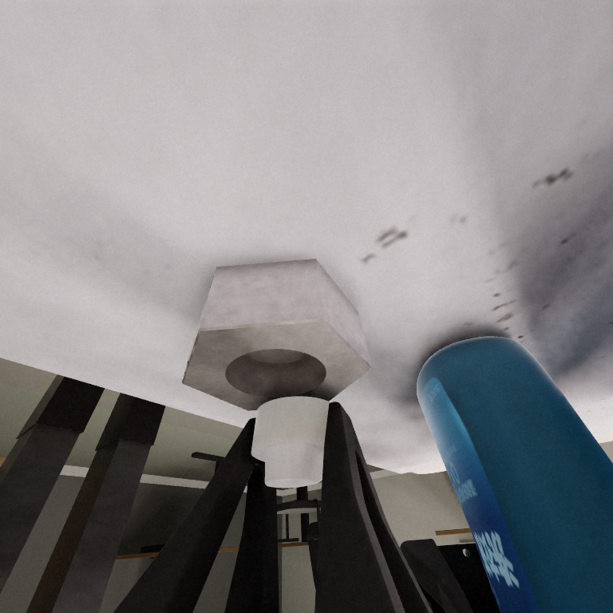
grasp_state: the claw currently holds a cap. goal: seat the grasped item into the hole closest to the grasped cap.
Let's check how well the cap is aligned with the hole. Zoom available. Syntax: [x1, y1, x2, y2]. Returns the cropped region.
[150, 320, 410, 580]
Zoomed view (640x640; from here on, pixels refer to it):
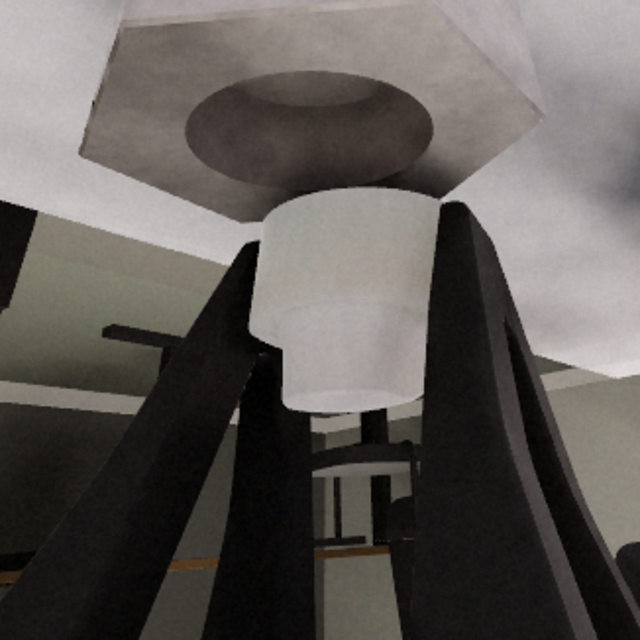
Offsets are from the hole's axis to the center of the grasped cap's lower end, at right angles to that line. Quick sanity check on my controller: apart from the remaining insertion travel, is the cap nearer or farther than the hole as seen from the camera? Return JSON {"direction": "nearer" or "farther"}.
{"direction": "farther"}
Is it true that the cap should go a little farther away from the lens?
No
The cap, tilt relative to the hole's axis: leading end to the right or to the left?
Right
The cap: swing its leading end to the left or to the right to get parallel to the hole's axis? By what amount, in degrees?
Left, 2°
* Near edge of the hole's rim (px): [306, 70]
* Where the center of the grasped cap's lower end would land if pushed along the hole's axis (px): [363, 200]
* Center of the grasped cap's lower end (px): [364, 230]
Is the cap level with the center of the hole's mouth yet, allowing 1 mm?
No
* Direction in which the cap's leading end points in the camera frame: [-0.02, -0.73, 0.68]
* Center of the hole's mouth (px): [311, 138]
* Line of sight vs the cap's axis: 70°
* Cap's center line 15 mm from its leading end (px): [364, 338]
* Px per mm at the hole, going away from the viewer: 3.5
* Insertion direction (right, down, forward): [-0.06, -0.74, 0.67]
